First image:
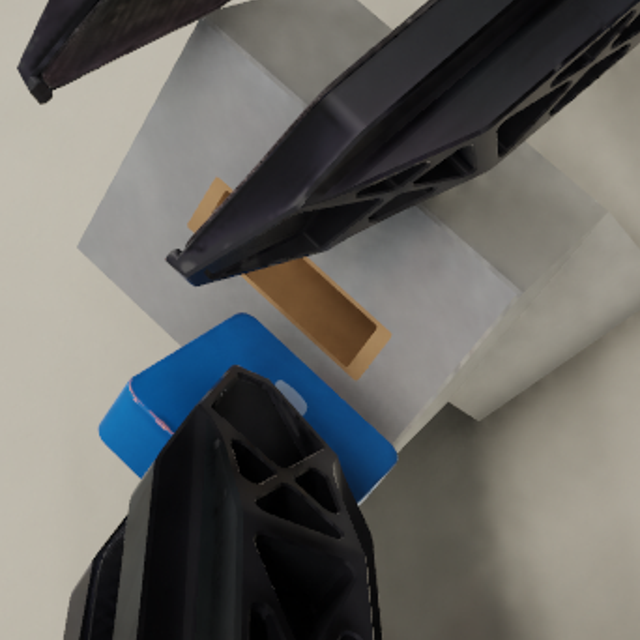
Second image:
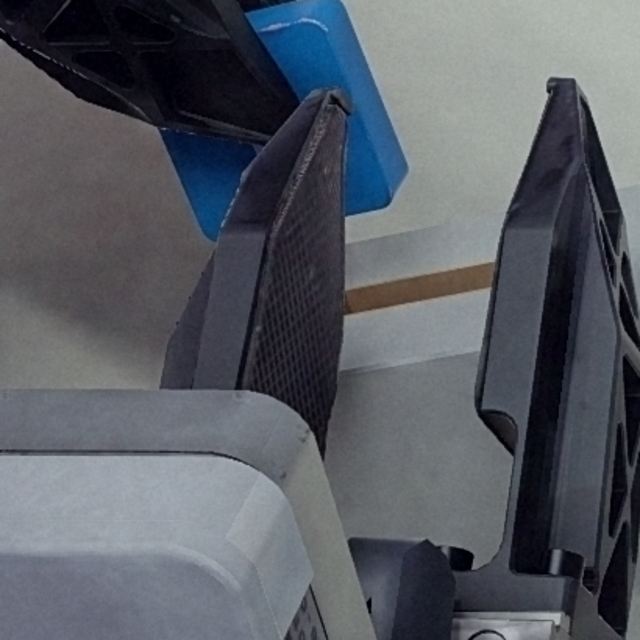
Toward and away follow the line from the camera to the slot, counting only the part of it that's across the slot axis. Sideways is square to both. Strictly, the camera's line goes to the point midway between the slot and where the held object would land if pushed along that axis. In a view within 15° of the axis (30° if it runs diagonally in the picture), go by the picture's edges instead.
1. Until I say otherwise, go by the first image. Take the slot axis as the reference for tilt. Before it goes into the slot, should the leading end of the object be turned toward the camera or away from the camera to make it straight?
toward

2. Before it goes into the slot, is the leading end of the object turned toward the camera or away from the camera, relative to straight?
away

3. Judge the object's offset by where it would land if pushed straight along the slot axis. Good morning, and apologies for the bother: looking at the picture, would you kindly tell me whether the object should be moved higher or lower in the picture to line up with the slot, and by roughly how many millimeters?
Higher, by 17 mm

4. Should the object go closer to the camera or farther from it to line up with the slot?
Farther
